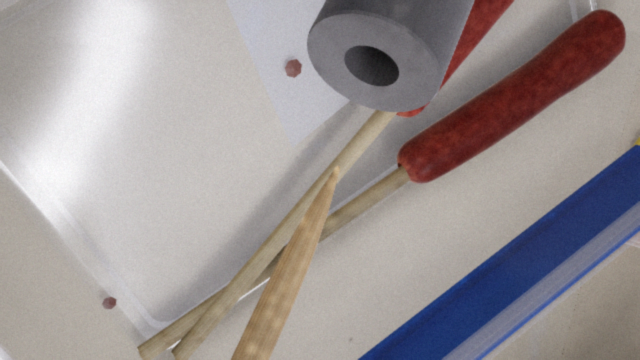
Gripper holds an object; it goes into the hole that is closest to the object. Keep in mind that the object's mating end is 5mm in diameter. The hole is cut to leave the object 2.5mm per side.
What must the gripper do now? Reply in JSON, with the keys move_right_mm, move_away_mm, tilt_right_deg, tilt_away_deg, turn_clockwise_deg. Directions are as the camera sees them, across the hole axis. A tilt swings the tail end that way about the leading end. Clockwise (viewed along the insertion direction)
{"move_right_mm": -2.1, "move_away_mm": -4.6, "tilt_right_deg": 0, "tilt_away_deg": 0, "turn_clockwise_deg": 0}
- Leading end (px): (339, 164)
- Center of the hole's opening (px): (371, 66)
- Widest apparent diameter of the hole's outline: 58 px
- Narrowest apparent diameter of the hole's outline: 36 px
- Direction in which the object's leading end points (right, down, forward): [0.38, -0.80, 0.46]
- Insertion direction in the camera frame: [0.38, -0.81, 0.46]
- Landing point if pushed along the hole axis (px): (375, 85)
